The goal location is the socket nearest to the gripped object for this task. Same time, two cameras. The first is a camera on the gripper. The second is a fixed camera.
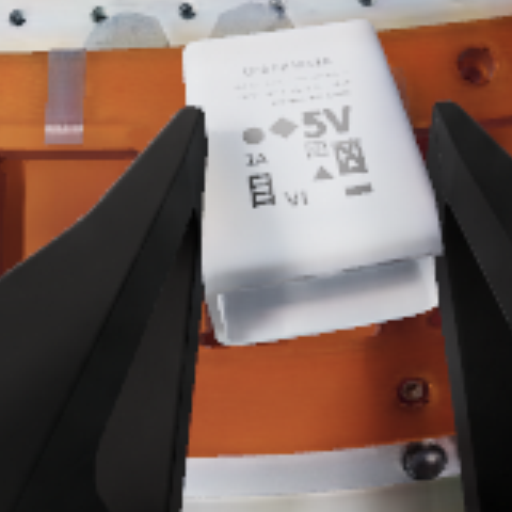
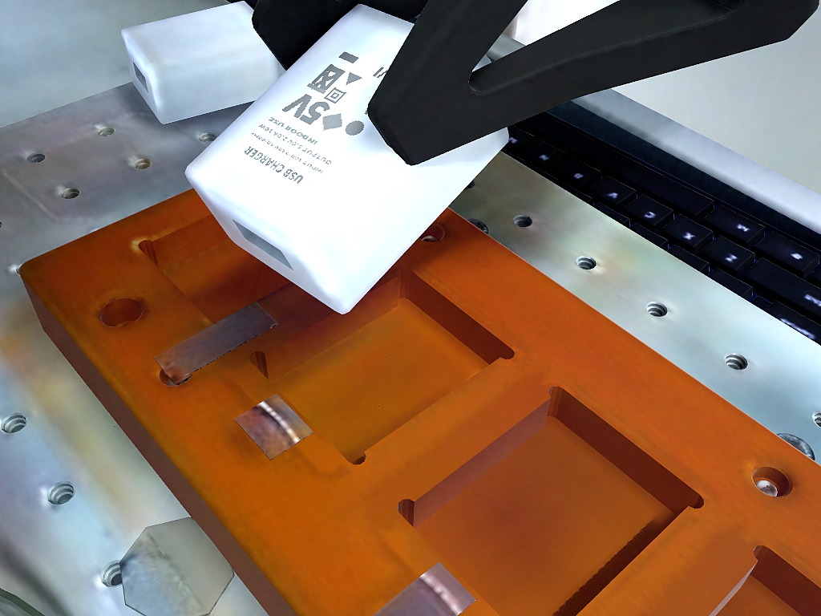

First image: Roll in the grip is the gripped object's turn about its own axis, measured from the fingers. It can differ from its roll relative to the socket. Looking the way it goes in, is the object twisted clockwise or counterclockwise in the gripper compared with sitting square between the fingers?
It's twisted counterclockwise in the gripper.
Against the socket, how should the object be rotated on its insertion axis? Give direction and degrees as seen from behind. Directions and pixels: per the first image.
Clockwise 6°
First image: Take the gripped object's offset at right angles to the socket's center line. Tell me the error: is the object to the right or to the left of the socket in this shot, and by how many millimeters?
To the right, 4.9 millimeters
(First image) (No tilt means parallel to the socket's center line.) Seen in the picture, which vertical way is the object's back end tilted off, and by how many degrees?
Up, 19°
